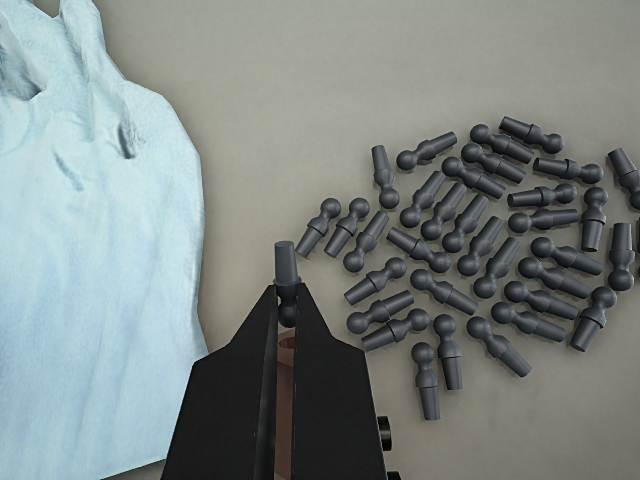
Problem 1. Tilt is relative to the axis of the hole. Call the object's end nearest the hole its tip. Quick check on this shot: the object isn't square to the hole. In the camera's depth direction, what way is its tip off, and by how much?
Away from the camera, 10.6°
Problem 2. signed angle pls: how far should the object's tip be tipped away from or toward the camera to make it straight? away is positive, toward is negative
-10.6°
